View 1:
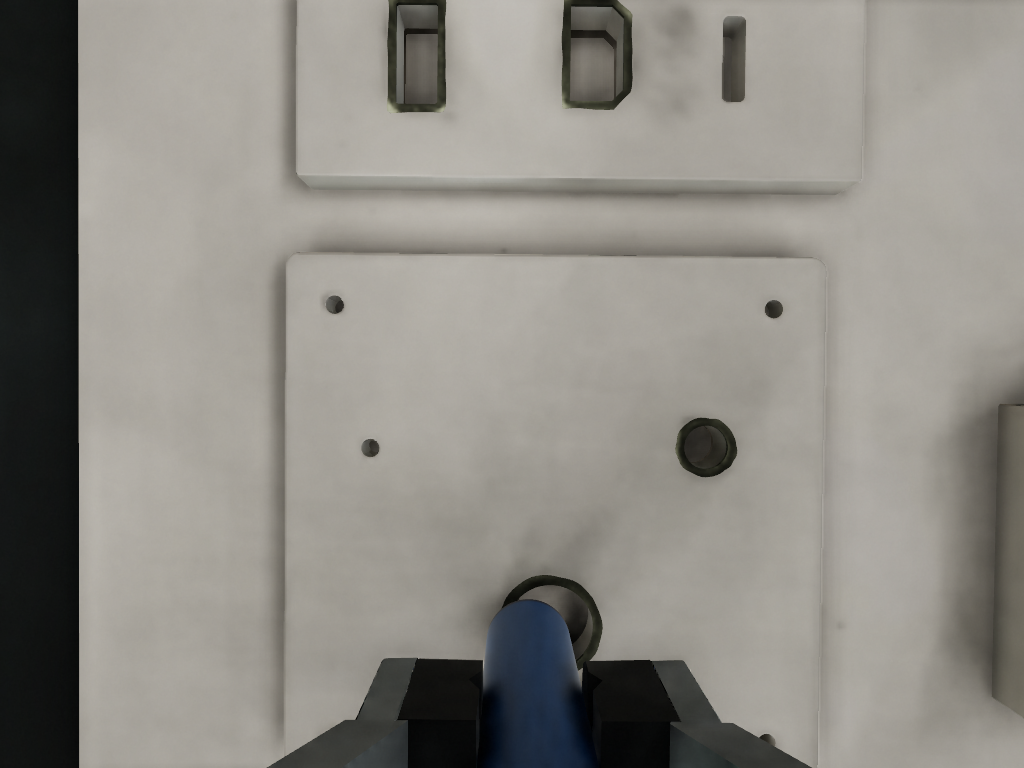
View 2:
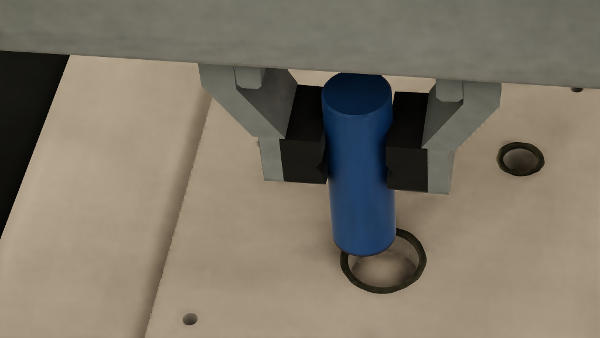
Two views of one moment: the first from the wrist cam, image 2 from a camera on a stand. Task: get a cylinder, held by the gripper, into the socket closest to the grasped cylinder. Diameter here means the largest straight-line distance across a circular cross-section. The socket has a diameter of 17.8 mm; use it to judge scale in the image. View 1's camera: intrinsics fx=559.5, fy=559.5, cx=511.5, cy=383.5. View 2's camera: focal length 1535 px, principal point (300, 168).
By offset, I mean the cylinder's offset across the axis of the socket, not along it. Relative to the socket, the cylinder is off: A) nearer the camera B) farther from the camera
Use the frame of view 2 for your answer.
B
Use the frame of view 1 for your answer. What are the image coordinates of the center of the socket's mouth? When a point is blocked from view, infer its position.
(550, 628)
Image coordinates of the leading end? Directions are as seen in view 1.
(528, 639)
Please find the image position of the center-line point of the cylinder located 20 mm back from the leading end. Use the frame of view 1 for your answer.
(532, 698)
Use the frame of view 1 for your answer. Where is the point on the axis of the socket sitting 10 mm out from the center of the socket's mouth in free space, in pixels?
(553, 652)
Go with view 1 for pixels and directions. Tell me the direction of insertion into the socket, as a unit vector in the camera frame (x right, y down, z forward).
[0.00, -0.01, 1.00]
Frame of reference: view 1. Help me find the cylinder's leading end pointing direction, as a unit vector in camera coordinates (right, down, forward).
[0.00, -0.01, 1.00]
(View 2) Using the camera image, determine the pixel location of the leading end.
(364, 233)
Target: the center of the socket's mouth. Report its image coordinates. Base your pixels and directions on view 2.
(383, 259)
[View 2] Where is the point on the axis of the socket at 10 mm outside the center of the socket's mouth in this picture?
(382, 233)
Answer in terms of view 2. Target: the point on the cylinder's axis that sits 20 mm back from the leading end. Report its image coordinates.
(361, 179)
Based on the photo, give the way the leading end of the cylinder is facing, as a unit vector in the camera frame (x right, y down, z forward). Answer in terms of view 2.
[0.06, 0.68, 0.73]
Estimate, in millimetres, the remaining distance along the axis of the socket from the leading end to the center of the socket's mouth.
7.9 mm
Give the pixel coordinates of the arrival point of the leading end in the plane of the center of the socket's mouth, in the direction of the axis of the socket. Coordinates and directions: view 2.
(365, 253)
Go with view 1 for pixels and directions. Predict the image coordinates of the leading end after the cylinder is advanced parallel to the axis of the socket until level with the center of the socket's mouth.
(526, 621)
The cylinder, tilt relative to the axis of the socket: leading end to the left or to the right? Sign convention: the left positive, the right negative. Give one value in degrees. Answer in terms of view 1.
+0.1
